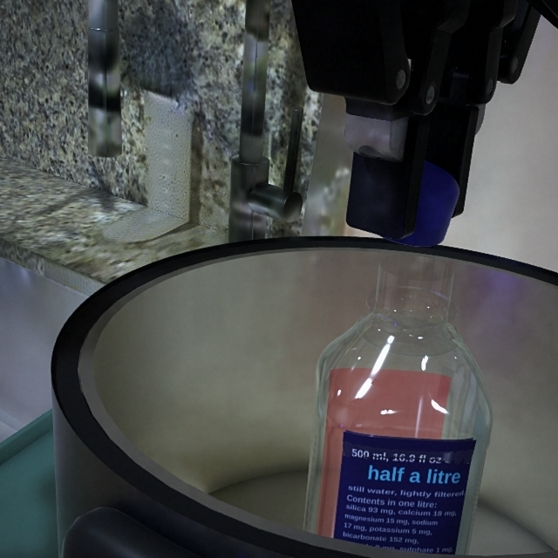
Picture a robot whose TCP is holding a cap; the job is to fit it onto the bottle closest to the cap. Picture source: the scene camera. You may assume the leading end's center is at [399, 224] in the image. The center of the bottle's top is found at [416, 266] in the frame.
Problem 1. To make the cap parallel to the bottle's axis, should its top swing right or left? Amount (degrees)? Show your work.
Leading end at [399, 224]
10 mm back along its center line: [408, 197]
If it were straight, that would be at [402, 195]
The difference has a component of 5.7 px right
At about 3.05 px/mm, that's 5.7 / 3.05 = 1.9 mm
Its top leans asin(1.9 / 10) = 11° that way, so its leading end points left
=> Left, 11 degrees
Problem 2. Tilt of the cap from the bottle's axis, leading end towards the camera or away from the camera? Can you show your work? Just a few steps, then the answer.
If it were straight, the cap would be seen about 72° from end-on
It's seen about 67° from end-on
Its top leans 72 - 67 = 5° towards the camera, so its leading end points away from the camera
=> Away
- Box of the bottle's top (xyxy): [379, 253, 454, 280]
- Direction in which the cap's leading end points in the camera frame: [-0.23, 0.85, 0.47]
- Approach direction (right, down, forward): [-0.06, 0.92, 0.38]
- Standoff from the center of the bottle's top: 14.4 mm
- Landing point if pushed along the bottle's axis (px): [394, 264]
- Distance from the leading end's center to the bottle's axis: 7.5 mm
